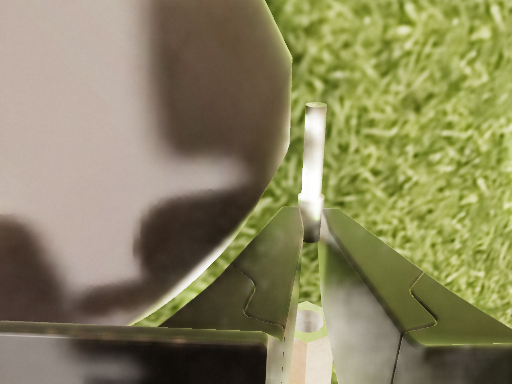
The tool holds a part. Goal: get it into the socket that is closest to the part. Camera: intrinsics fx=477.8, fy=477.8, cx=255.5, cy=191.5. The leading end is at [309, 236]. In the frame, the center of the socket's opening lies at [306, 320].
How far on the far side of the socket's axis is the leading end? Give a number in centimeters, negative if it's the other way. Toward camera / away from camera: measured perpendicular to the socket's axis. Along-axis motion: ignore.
-0.2
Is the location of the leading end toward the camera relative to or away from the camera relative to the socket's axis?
Toward
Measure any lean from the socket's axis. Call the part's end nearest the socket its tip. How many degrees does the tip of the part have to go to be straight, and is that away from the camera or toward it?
2.3°, away from the camera
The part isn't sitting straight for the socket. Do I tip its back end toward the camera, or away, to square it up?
Toward
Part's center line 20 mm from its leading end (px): [313, 155]
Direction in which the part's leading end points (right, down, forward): [0.00, 0.91, 0.42]
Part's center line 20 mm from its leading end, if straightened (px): [312, 156]
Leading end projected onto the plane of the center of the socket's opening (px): [304, 325]
